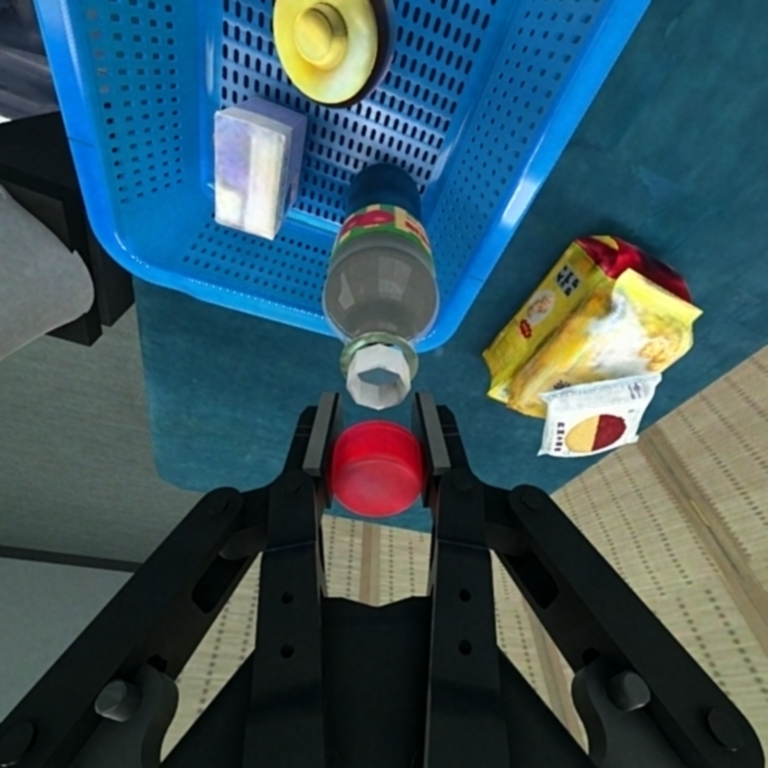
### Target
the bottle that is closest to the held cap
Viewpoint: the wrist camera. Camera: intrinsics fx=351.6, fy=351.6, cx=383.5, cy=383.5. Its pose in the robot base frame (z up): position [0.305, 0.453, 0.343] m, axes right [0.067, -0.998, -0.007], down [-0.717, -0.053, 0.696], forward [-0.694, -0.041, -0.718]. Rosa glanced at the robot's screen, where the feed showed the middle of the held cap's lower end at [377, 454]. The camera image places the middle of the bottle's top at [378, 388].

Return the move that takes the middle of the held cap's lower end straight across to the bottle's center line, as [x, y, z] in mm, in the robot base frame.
[7.1, 0.4, 0.0]
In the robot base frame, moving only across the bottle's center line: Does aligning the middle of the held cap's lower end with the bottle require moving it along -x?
no
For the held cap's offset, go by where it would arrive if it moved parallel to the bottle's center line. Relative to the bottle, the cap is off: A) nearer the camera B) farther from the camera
B
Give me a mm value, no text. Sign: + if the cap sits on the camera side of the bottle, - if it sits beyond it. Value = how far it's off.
-7.1
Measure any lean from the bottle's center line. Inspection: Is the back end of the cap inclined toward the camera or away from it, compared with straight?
The back end is inclined 13° toward the camera.
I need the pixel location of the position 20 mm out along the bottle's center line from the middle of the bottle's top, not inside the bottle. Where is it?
[377, 427]
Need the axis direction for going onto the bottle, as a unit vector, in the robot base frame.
[0.00, 0.00, -1.00]
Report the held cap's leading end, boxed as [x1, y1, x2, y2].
[334, 420, 420, 485]
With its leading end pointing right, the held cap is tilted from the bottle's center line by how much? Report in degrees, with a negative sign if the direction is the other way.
-1
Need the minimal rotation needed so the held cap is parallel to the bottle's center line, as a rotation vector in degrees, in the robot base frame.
[0, -13, 0]
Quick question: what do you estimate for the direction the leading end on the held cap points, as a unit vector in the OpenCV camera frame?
[-0.01, -0.52, 0.85]
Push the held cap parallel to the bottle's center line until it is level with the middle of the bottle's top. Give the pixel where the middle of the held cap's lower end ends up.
[378, 400]
